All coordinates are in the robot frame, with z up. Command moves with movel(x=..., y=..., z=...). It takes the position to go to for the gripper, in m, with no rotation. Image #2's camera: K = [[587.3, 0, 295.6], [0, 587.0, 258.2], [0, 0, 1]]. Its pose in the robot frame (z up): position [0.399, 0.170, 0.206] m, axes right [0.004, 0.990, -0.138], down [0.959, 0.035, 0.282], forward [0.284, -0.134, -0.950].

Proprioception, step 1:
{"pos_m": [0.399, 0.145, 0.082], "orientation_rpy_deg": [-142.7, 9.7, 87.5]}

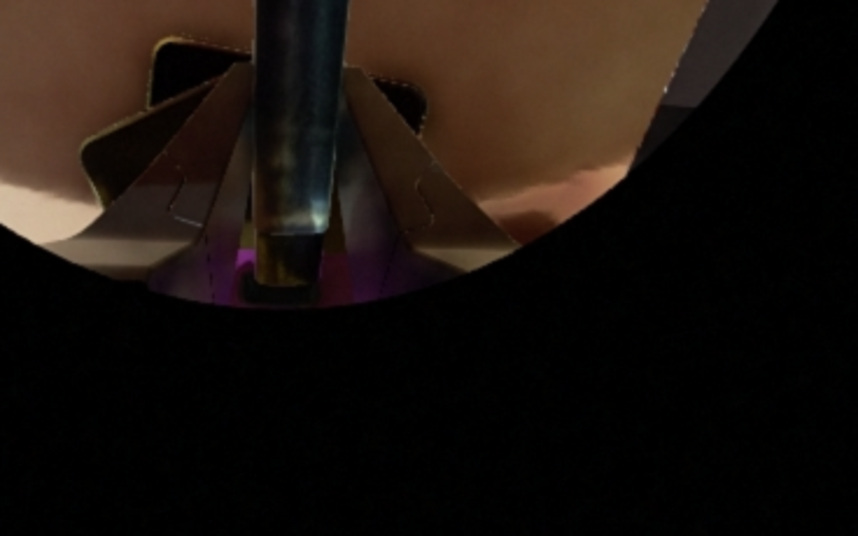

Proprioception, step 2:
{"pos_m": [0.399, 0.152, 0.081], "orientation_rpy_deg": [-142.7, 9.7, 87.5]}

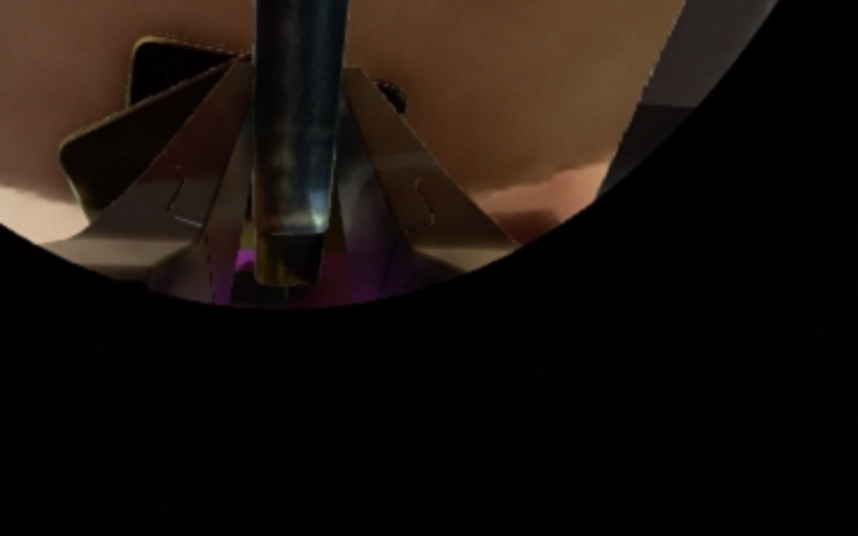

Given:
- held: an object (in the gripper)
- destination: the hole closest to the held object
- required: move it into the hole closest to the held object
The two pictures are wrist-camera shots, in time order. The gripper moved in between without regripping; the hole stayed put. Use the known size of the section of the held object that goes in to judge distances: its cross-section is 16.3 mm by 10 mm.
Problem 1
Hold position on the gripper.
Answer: movel(x=0.399, y=0.152, z=0.081)
